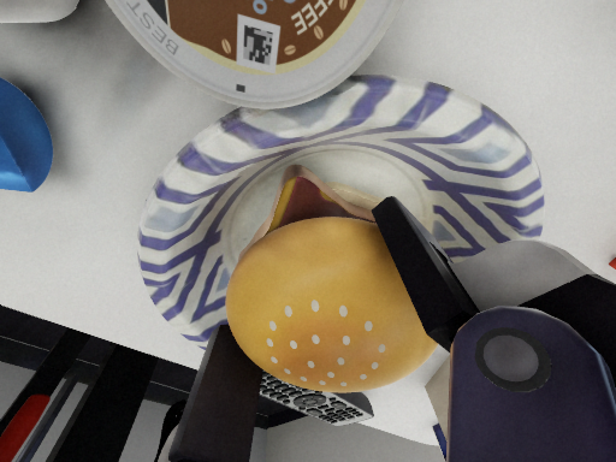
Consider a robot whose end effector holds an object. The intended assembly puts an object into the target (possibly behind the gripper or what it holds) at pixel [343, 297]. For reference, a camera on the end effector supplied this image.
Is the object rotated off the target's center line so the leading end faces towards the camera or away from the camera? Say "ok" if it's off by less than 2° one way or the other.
away
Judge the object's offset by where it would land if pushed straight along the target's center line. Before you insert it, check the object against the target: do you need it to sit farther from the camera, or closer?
Farther
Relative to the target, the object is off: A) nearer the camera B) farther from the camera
A
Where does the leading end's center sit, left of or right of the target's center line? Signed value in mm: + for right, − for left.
-4.9
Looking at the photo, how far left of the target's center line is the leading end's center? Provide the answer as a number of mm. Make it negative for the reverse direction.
4.9
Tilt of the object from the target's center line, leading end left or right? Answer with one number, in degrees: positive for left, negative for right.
-6
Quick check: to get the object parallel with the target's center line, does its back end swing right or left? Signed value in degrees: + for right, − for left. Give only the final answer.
6
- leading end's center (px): (331, 305)
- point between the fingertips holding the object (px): (309, 276)
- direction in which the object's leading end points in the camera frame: [0.07, -0.48, 0.88]
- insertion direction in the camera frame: [-0.08, -0.62, 0.78]
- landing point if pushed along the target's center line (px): (328, 285)
